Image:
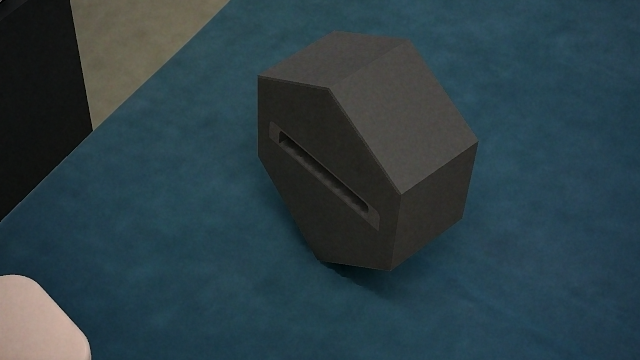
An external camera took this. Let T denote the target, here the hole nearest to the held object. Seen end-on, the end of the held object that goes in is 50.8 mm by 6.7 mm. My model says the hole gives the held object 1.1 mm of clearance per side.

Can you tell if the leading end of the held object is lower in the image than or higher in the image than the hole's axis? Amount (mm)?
9 mm higher
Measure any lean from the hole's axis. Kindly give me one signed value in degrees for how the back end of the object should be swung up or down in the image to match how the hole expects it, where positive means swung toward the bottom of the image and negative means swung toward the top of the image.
+2°
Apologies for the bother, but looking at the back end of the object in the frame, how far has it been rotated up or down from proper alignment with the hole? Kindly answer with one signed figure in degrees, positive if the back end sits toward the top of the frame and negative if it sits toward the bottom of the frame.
+2°
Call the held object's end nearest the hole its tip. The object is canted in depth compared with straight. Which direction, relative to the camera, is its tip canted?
Away from the camera
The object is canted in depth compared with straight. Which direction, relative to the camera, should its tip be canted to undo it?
Toward the camera
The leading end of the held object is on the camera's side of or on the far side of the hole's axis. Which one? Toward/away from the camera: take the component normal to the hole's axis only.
camera's side
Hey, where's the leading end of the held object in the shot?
(62, 312)
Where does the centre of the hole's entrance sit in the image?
(322, 173)
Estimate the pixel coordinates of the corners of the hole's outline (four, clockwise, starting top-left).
(279, 128), (369, 205), (367, 220), (278, 143)
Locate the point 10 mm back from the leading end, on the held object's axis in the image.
(36, 327)
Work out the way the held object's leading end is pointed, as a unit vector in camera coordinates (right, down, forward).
[0.73, -0.44, 0.51]
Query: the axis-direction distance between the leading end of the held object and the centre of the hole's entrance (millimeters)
120
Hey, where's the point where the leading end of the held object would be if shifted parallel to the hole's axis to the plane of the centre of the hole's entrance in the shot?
(323, 144)
